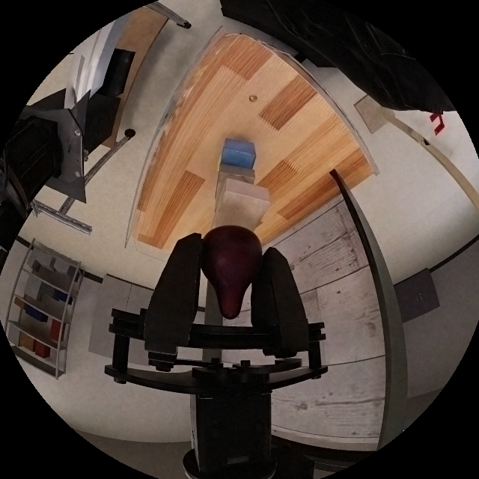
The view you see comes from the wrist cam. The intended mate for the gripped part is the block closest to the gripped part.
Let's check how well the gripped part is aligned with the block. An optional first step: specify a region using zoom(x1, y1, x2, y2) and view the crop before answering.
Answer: zoom(150, 60, 430, 340)
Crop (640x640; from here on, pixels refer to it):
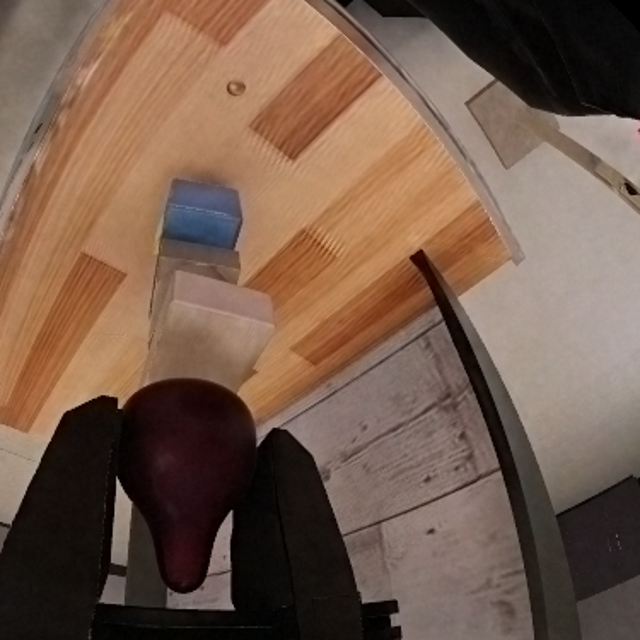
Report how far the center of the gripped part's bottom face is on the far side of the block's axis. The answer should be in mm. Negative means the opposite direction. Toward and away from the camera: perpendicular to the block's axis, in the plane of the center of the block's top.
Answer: -18
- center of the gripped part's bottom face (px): [185, 406]
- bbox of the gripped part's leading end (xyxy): [131, 371, 240, 435]
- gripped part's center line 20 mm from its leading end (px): [184, 483]
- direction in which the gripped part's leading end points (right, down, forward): [-0.01, -0.83, 0.56]
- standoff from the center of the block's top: 20 mm
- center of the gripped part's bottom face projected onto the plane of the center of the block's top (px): [188, 348]
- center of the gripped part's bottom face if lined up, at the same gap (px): [190, 444]
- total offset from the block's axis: 18 mm
